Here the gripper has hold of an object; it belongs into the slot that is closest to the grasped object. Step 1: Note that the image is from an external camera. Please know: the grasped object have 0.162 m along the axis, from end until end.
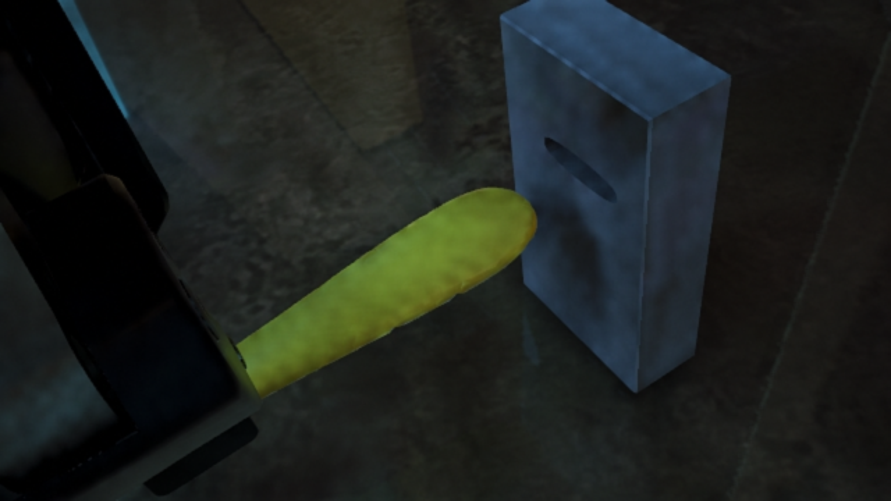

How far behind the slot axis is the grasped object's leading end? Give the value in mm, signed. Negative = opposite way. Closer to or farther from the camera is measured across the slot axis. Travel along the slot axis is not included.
+9.2
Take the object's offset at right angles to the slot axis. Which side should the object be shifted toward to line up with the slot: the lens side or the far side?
the lens side
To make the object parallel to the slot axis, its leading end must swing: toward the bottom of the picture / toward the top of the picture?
Down
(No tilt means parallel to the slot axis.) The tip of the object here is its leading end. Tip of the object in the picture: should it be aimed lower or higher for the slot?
lower
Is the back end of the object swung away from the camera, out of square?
Yes
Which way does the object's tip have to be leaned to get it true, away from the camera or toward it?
Away
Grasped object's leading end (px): [527, 201]
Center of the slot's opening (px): [579, 169]
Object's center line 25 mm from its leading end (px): [427, 265]
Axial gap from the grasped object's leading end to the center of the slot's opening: 9.3 mm
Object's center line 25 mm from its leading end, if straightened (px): [425, 256]
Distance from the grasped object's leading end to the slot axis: 9.2 mm
